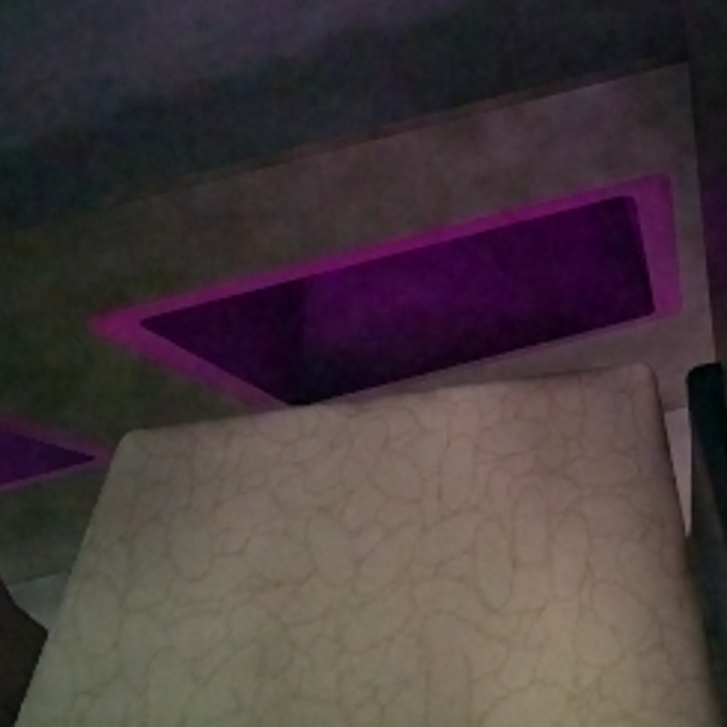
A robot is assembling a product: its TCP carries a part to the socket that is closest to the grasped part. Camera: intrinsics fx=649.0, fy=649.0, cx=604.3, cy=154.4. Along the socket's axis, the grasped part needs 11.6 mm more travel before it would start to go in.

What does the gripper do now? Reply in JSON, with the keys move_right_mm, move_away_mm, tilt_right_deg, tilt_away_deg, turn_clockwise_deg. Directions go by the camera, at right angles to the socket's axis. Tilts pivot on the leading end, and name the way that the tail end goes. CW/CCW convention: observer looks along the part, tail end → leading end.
{"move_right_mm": 1.5, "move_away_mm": 0.4, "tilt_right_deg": 6, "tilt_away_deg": 4, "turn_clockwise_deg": -7}
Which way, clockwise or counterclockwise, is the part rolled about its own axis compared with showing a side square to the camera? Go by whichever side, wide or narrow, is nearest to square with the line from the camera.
Counterclockwise
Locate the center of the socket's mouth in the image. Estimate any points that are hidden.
[438, 316]
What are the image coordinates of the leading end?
[427, 443]
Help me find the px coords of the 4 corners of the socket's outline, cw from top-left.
[132, 321], [634, 192], [655, 313], [294, 408]
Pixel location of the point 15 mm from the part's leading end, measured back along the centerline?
[414, 664]
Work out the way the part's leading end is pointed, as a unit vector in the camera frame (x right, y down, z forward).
[-0.13, -0.72, 0.68]
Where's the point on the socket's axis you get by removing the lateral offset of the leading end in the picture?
[445, 441]
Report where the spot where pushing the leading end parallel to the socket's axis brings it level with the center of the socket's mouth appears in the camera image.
[421, 317]
